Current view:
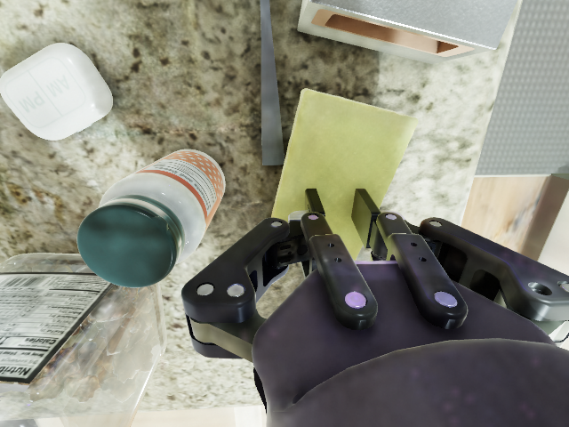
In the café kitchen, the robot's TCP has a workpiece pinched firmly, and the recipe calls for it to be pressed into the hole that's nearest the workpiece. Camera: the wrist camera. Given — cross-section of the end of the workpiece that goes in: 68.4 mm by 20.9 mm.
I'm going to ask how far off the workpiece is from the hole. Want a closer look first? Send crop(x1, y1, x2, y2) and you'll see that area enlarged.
crop(240, 0, 560, 320)
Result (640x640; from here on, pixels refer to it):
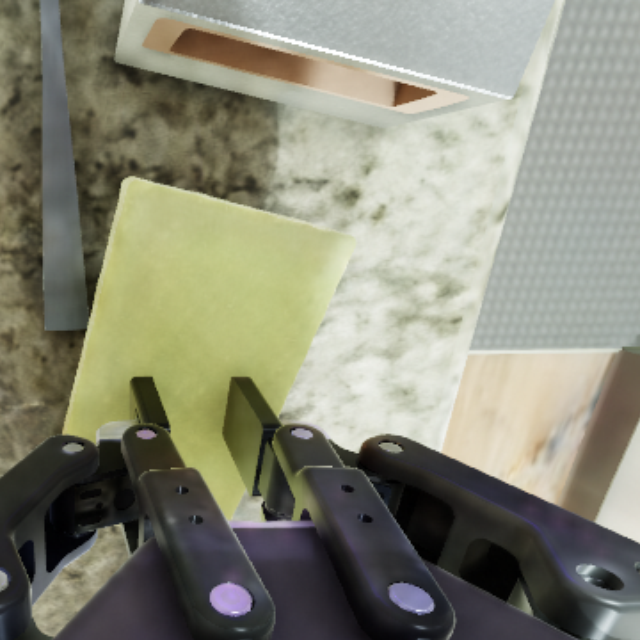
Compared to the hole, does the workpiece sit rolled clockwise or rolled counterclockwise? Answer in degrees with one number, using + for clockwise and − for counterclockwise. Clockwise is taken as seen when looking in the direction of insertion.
-1
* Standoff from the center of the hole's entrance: 35.5 mm
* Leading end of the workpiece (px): (240, 204)
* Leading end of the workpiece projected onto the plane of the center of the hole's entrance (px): (279, 62)
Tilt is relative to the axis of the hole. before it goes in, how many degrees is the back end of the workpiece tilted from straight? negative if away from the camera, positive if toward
-5°
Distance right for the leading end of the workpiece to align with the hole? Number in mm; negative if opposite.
5.7
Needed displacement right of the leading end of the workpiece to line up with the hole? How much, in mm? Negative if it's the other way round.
5.7
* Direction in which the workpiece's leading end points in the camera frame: [0.23, -0.86, -0.46]
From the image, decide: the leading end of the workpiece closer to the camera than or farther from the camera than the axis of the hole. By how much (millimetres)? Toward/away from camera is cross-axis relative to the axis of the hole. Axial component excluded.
Closer, 4.8 mm
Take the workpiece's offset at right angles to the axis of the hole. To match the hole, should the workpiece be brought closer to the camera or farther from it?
Farther
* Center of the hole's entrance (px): (299, 71)
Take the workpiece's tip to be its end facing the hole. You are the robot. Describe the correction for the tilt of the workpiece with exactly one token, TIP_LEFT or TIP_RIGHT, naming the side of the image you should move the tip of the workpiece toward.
TIP_LEFT
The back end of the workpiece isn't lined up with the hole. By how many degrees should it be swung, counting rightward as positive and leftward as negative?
+4°
